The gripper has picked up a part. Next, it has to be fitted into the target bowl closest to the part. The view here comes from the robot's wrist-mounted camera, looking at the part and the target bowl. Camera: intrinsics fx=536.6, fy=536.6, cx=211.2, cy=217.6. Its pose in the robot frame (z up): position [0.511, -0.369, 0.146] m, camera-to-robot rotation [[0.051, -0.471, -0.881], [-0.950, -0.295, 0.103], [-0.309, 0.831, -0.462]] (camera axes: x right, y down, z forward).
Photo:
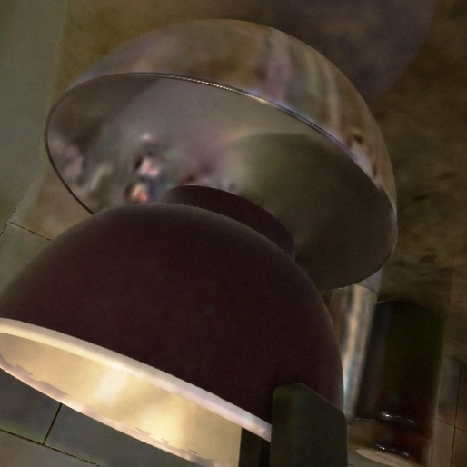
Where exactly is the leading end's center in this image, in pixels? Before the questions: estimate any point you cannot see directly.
(224, 231)

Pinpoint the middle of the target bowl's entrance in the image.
(211, 209)

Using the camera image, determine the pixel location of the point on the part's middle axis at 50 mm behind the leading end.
(168, 364)

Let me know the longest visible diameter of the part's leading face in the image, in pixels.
148 px

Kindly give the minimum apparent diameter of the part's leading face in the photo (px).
69 px

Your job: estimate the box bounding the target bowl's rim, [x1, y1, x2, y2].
[46, 79, 392, 290]

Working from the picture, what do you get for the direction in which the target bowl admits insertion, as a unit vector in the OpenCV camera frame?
[0.31, -0.83, 0.46]

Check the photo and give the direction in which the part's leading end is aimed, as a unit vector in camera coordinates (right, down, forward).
[0.35, -0.80, 0.48]

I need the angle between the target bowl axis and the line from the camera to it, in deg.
62°

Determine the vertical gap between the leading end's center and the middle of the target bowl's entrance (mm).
2.9 mm

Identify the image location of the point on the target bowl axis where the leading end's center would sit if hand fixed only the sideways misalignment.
(208, 216)

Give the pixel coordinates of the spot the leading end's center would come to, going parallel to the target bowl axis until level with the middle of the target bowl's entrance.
(227, 224)

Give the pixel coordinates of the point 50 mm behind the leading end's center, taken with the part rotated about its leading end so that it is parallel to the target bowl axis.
(176, 368)

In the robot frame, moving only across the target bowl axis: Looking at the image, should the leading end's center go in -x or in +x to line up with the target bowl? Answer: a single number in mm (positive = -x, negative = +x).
-7.5

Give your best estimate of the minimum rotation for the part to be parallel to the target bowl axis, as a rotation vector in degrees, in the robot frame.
[3, -2, 0]

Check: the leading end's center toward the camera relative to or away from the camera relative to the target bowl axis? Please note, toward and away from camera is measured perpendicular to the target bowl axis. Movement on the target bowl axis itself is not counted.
Away

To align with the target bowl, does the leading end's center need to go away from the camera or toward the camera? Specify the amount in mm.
Toward, 6.8 mm

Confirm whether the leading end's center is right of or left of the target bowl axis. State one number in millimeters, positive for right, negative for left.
7.1

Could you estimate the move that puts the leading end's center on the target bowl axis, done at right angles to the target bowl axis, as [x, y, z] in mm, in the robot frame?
[7.5, 6.4, 0.0]

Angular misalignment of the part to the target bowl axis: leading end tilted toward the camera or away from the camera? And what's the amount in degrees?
Away, 1°

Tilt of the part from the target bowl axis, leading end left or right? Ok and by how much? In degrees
Right, 3°

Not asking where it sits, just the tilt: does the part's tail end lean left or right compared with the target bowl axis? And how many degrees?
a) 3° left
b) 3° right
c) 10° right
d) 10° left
a
